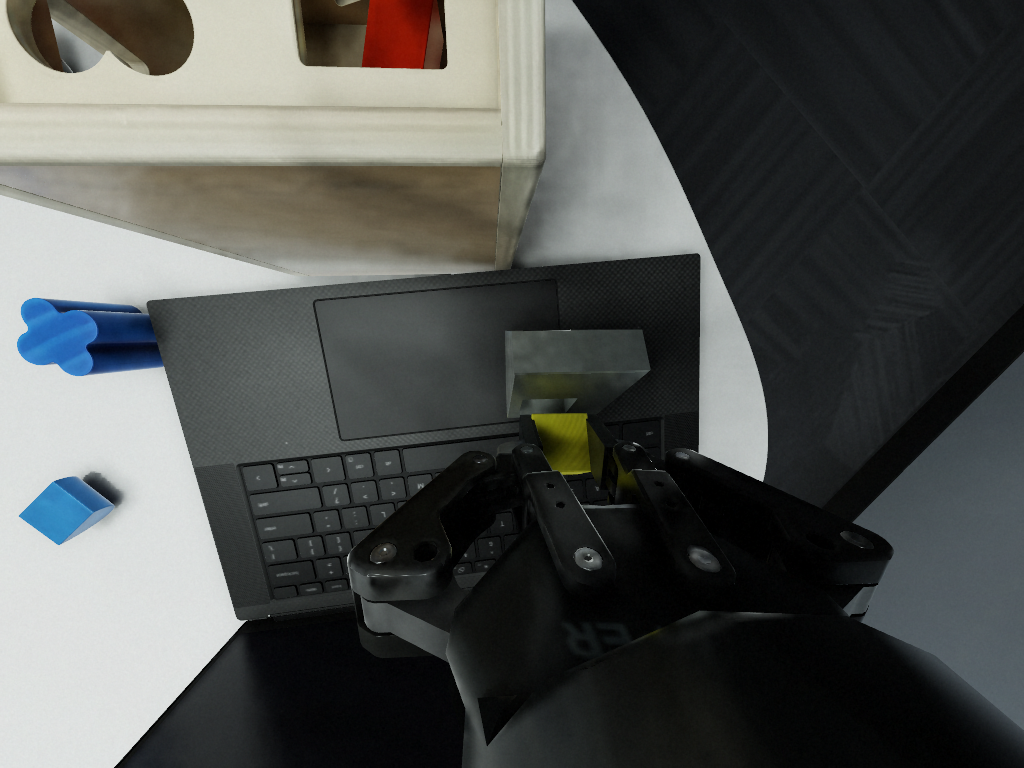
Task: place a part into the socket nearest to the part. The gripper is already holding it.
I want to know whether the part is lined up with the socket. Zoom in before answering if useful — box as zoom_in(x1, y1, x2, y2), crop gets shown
zoom_in(480, 330, 630, 480)
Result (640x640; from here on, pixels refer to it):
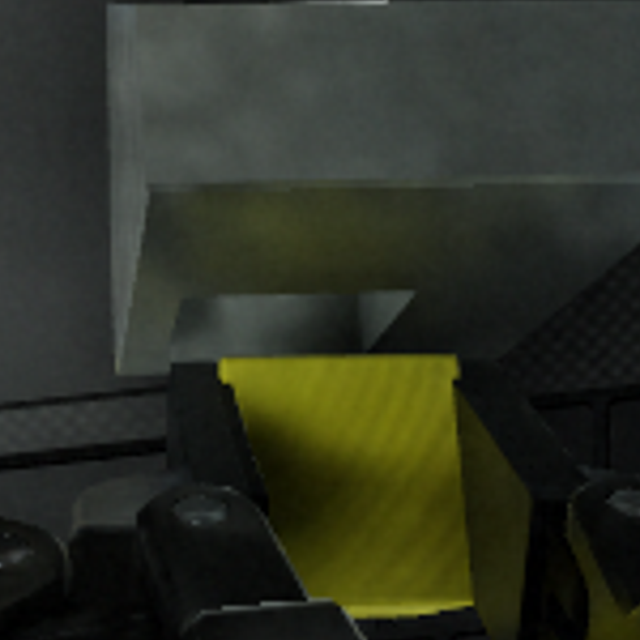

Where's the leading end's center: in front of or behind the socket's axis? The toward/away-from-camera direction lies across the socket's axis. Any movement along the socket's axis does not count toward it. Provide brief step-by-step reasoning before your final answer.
Leading end at (317, 380), socket at (281, 328)
Gap along the axis ≈ 8.8 mm
Pushed straight in, it lands at (311, 315)
Its miss has a component of 10.2 px toward the viewer
Scale that way ≈ 1.98 px/mm
Offset = 10.2 / 1.98 = 5.2 mm
Answer: In front

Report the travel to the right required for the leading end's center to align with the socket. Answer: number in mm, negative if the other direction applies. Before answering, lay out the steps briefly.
Leading end at (317, 380), socket at (281, 328)
Gap along the axis ≈ 8.8 mm
Pushed straight in, it lands at (311, 315)
Its miss has a component of 31.9 px to the right
Scale that way ≈ 7.45 px/mm
Offset = 31.9 / 7.45 = 4.3 mm
Answer: -4.3

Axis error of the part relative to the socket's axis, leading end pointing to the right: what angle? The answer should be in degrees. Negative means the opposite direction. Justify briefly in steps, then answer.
Leading end at (317, 380)
20 mm back along its center line: (327, 536)
If it were straight, that would be at (332, 536)
The difference has a component of 4.9 px to the left
At about 8.0 px/mm, that's 4.9 / 8.0 = 0.6 mm
Its back end leans asin(0.6 / 20) = 2° that way, so its leading end points to the right
Answer: 2

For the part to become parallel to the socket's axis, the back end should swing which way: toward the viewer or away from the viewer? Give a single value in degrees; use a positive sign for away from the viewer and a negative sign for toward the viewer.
-1

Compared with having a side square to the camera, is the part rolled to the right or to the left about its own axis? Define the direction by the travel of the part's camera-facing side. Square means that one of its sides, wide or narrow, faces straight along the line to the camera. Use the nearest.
Right

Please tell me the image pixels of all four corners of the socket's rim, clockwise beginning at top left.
(181, 297), (417, 290), (364, 354), (163, 360)

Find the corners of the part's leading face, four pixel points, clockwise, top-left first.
(219, 355), (459, 353), (400, 402), (196, 404)

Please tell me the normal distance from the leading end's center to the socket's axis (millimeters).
6.7
